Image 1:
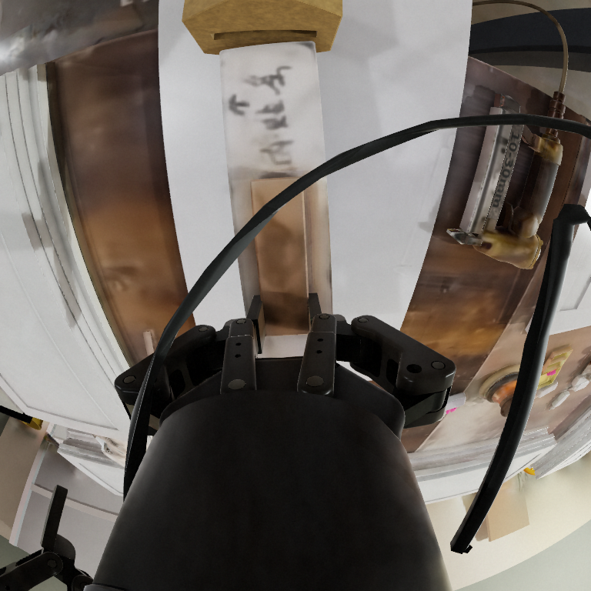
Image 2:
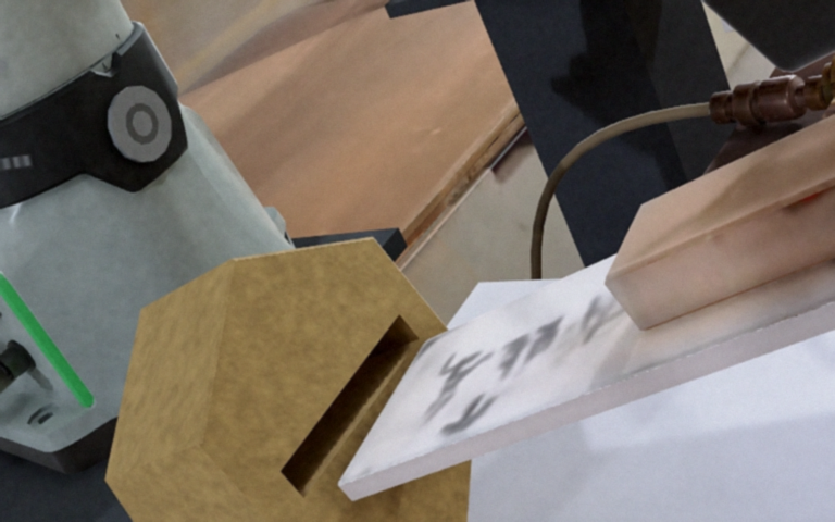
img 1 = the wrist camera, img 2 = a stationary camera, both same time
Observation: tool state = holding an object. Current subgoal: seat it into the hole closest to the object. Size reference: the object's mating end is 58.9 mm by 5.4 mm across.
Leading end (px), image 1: (267, 45)
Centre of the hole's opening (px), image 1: (263, 33)
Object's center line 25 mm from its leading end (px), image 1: (269, 79)
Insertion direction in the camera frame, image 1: [0.02, -0.93, -0.36]
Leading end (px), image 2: (389, 416)
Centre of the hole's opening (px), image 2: (354, 400)
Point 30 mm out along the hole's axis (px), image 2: (430, 372)
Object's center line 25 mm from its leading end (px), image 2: (456, 389)
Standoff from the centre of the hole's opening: 4.7 mm
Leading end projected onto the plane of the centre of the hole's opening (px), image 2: (377, 420)
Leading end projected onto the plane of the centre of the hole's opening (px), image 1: (267, 39)
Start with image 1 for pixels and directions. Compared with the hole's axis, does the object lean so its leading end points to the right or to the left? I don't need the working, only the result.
Left
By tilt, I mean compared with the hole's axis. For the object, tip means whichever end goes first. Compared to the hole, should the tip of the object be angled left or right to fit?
Right.
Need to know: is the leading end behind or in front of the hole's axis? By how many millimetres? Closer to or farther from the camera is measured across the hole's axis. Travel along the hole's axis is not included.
8.4 mm behind
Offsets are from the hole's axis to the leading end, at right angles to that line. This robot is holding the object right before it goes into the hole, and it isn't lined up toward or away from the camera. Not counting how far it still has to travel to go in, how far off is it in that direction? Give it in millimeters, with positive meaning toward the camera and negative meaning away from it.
-8.4 mm
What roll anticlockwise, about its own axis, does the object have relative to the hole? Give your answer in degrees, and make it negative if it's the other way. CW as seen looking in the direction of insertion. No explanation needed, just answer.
1
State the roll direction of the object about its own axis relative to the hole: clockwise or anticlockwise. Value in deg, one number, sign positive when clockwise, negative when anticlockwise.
-1
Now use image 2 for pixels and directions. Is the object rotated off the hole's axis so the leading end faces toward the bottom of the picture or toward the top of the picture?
Down
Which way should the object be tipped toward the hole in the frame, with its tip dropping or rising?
rising
